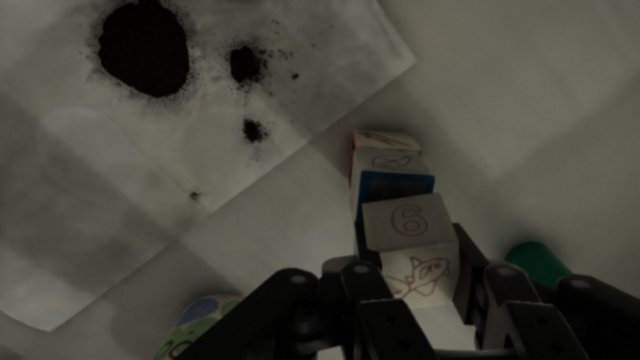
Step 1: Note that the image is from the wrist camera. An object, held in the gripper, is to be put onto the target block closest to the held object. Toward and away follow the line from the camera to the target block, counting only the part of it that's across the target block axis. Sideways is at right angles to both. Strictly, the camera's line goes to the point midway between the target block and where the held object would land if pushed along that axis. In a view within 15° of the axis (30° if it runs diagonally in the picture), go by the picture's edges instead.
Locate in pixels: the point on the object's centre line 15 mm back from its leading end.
[409, 251]

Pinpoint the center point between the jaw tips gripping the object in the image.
[403, 245]

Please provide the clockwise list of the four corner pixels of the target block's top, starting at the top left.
[361, 170], [436, 175], [424, 240], [353, 235]

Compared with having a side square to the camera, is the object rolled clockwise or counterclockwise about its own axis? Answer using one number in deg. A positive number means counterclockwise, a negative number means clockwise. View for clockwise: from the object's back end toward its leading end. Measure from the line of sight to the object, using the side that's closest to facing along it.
-6

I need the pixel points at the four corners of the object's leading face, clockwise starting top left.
[361, 202], [438, 190], [442, 249], [371, 259]

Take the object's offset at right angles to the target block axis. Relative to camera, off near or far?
Far

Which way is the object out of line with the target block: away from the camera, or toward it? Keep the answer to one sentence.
It is out of line away from the camera.

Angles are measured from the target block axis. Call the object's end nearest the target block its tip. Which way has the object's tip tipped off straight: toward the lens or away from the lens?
Toward the lens, by 8°.

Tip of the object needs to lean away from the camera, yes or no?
Yes

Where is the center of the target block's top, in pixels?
[393, 206]

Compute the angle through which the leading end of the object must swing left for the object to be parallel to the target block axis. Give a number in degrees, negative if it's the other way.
+4

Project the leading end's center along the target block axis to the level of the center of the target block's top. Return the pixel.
[401, 222]

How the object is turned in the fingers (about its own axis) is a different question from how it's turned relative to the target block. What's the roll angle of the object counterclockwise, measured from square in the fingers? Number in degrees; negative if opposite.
+12

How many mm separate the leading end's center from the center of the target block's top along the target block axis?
3.9 mm

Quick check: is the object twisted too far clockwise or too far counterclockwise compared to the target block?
counterclockwise

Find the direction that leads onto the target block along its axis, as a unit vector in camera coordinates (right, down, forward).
[0.00, -0.38, 0.92]

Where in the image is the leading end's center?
[403, 226]

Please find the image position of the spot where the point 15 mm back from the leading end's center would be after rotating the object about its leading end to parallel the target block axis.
[410, 246]

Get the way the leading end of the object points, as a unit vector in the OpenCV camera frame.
[0.01, -0.52, 0.85]
